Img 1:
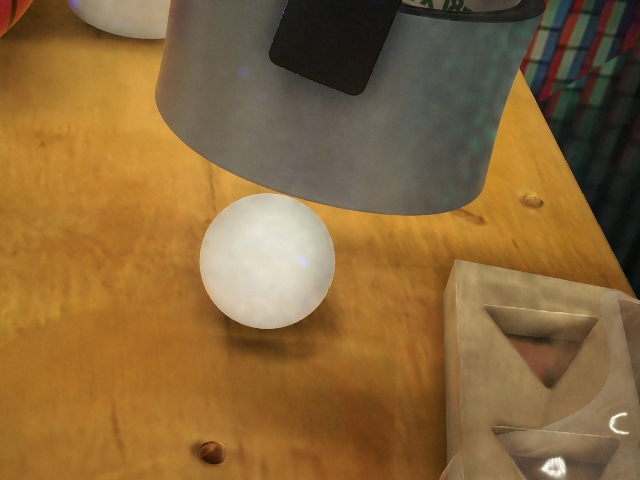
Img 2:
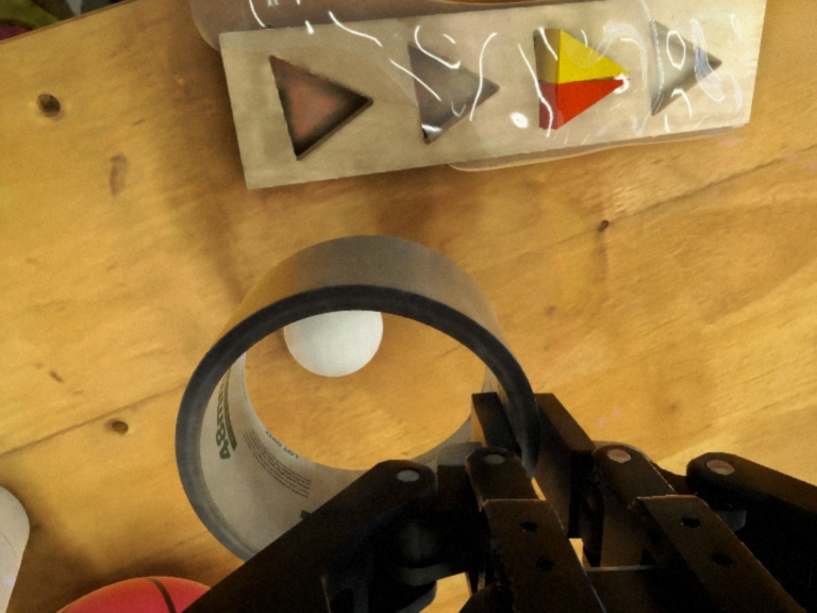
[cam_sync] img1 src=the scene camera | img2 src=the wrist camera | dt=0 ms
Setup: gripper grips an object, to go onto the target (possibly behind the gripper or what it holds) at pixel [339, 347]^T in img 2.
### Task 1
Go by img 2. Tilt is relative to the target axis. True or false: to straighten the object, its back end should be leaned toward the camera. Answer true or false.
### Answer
false

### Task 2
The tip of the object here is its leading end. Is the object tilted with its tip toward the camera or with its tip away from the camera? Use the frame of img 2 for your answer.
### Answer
It's tilted 5° with its tip away from the camera.

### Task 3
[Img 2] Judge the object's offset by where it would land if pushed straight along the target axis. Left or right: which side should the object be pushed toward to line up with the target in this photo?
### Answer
left

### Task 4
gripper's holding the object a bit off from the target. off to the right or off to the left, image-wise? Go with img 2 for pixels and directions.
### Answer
to the right

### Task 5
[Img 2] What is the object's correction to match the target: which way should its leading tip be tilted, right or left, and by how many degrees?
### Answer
Left, 11 degrees

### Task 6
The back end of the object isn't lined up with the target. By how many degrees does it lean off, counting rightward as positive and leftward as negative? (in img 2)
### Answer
-11°

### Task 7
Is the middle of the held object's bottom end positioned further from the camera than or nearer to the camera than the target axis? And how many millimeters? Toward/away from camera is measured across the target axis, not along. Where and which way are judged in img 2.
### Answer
Nearer, 7 mm
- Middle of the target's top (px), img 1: [277, 209]
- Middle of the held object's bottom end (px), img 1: [322, 130]
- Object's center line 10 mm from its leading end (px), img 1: [331, 95]
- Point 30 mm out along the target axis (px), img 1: [295, 122]
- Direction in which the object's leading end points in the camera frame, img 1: [-0.25, 0.86, 0.44]
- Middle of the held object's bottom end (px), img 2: [363, 368]
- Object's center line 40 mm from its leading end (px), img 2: [356, 435]
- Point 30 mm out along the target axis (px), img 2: [351, 387]
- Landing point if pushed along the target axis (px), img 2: [349, 328]
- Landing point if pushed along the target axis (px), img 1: [301, 224]
